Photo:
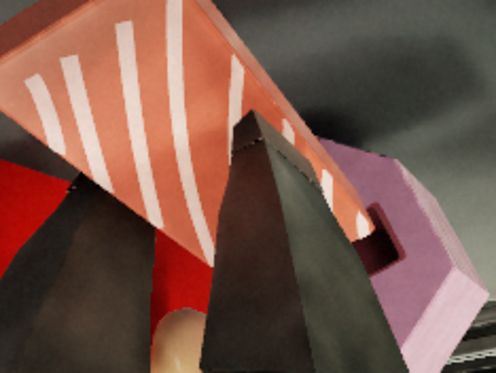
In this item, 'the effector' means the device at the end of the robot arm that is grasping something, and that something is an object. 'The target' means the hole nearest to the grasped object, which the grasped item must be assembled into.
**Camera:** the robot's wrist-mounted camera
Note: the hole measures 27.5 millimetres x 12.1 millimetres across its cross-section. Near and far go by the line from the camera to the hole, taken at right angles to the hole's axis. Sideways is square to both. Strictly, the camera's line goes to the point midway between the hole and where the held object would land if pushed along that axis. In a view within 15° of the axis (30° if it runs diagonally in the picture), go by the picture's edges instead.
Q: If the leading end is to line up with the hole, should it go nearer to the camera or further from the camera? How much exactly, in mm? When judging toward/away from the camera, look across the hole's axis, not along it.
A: further, 5.6 mm

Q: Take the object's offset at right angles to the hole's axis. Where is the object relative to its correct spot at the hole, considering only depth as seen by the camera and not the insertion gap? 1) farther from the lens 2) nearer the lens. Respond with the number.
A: 2

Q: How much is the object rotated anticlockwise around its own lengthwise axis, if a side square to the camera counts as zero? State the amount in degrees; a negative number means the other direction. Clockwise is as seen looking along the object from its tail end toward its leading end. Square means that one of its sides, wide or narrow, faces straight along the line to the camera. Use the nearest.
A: -19

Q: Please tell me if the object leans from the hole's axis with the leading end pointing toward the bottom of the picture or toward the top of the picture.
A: down

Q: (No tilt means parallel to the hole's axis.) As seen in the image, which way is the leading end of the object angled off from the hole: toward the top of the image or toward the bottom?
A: bottom

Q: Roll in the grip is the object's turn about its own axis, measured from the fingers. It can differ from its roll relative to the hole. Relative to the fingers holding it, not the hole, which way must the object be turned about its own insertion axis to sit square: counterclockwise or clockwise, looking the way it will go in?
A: Clockwise

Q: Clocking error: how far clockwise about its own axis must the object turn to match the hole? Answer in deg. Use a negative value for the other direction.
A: 0

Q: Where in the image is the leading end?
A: (303, 243)

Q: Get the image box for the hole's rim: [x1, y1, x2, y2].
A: [258, 205, 401, 323]

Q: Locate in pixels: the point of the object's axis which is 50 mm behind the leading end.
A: (176, 119)

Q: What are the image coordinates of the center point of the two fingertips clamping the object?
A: (184, 138)

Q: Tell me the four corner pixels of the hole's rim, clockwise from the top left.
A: (258, 271), (373, 205), (401, 258), (281, 323)

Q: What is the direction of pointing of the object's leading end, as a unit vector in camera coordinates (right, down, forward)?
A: [0.44, 0.36, 0.82]

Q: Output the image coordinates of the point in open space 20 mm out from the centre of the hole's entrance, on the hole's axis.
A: (289, 244)

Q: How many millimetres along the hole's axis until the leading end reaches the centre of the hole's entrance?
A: 27.6 mm

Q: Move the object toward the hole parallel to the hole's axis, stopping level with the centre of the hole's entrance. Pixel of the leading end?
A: (353, 271)
